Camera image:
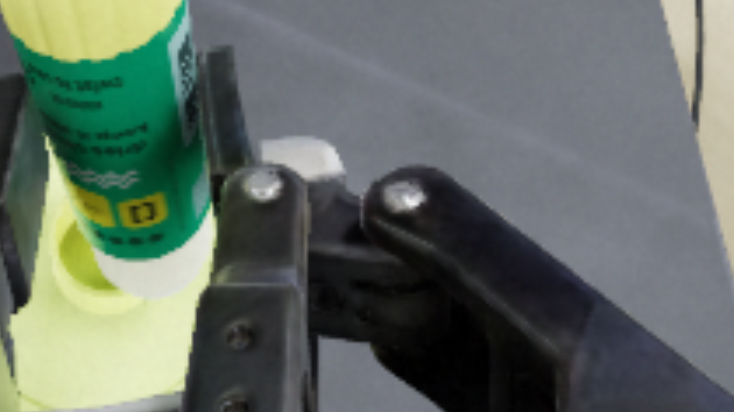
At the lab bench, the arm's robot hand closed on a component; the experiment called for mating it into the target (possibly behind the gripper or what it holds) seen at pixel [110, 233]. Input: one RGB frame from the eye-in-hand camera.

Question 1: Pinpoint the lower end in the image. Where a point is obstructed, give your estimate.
(155, 247)
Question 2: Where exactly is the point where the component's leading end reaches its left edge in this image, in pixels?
(102, 250)
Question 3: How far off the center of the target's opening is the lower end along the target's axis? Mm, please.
Unclear when looking along the axis: about 8 to 34 mm. A look from the side would help.
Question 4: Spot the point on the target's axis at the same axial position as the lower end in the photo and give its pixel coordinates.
(112, 214)
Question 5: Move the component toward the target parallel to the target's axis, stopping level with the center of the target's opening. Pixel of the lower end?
(150, 264)
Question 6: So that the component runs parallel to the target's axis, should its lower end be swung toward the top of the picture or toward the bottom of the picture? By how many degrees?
13.4° up
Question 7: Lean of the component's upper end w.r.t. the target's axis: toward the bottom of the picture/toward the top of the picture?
up
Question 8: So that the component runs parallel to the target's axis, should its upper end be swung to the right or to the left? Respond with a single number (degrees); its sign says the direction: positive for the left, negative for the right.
-10.0
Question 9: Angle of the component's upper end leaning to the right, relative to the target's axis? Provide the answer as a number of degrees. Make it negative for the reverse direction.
-10.0
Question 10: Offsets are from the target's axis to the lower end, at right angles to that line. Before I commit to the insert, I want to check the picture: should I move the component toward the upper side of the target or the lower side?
Move it toward the upper side in the picture.
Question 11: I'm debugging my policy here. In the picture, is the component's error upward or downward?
Downward
